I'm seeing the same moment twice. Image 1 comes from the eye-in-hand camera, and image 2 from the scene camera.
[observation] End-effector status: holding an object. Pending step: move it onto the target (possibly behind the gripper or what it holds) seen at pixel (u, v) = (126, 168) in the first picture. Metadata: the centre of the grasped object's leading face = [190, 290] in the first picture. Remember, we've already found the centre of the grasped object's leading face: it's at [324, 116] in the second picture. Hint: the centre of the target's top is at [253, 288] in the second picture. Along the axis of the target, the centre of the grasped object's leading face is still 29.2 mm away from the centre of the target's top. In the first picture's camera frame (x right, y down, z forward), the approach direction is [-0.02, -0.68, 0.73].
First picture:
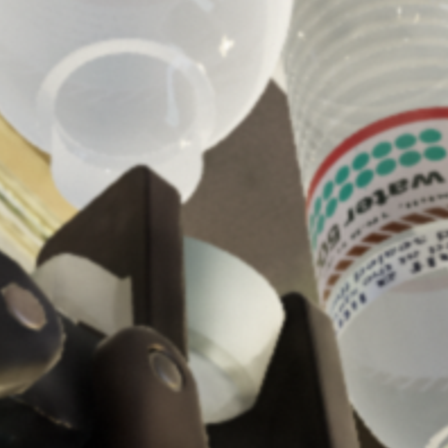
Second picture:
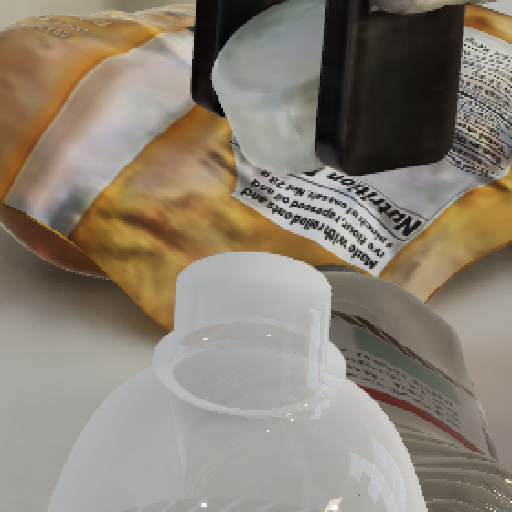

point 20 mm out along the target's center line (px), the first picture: [128, 259]
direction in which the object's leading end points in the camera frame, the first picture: [0.35, -0.77, 0.53]
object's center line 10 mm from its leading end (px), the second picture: [301, 64]
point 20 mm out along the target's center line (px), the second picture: [261, 171]
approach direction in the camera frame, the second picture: [-0.02, 0.89, 0.45]
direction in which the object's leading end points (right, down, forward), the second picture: [0.38, 0.77, 0.51]
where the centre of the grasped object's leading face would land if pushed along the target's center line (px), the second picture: [312, 286]
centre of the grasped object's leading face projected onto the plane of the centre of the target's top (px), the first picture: [182, 153]

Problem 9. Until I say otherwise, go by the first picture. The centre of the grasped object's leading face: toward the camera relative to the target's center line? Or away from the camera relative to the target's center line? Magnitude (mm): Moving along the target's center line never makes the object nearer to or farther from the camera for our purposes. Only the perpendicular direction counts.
toward, 2.6 mm

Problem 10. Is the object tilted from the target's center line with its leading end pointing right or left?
right

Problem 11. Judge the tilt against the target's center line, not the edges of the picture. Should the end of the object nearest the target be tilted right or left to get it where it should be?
left

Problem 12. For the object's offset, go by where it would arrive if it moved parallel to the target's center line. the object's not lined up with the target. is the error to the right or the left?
to the right

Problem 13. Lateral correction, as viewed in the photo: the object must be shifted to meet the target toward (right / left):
Left

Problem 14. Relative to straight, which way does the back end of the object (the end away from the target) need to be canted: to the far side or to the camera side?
Camera side

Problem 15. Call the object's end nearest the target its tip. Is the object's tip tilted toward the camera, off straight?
Yes.

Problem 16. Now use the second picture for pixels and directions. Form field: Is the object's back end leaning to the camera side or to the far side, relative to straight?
The back end leans 9.6° to the camera side.

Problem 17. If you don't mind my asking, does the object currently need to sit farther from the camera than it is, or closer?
closer

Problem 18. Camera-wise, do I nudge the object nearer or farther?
nearer
